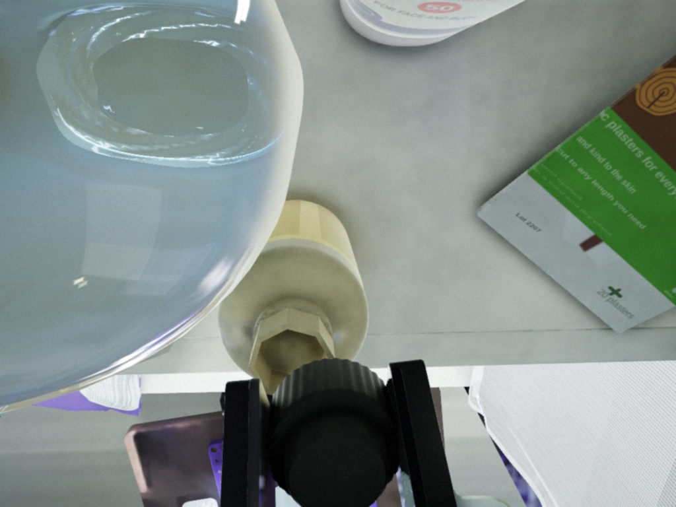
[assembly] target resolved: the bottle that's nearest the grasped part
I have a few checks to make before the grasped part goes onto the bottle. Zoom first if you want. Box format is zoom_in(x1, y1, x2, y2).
zoom_in(180, 257, 430, 507)
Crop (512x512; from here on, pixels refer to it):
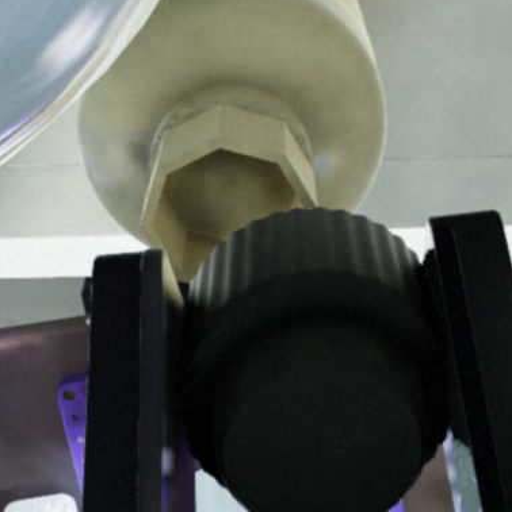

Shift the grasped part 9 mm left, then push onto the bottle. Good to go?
Yes. It's already straight, so go ahead.
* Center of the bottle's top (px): (228, 218)
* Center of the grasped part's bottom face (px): (310, 321)
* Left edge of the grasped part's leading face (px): (181, 325)
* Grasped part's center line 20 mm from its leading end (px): (321, 448)
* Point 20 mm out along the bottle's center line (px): (222, 311)
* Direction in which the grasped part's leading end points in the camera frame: [-0.06, -0.26, 0.96]
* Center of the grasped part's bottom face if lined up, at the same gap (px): (222, 316)
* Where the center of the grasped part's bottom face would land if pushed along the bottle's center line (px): (302, 222)
